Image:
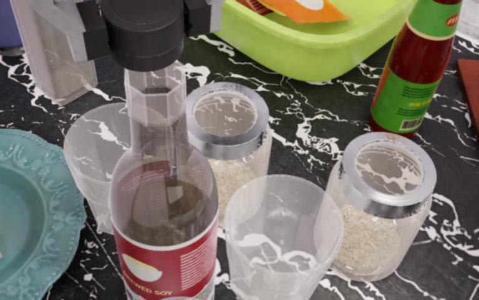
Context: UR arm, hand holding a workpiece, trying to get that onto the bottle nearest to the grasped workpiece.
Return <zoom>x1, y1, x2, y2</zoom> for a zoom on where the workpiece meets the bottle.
<zoom>60, 0, 240, 180</zoom>
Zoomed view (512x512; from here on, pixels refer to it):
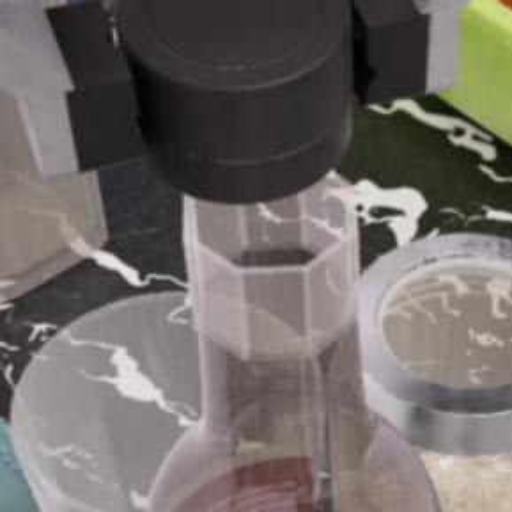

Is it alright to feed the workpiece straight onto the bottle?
No. Tilt the workpiece's tail end 4.2° farther from the camera, pivoting on its lower end. Shift the workpiece 3.2 mm right and 3.6 mm closer to the camera. Then guide it straight on.
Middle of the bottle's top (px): (270, 212)
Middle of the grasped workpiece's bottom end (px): (242, 127)
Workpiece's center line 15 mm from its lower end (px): (236, 51)
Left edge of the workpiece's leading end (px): (132, 133)
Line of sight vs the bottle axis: 47.7°
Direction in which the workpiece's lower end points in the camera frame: [-0.07, 0.59, 0.81]
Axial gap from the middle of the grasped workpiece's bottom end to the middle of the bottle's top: 14.4 mm
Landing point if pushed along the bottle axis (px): (248, 198)
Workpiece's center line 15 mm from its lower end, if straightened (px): (235, 46)
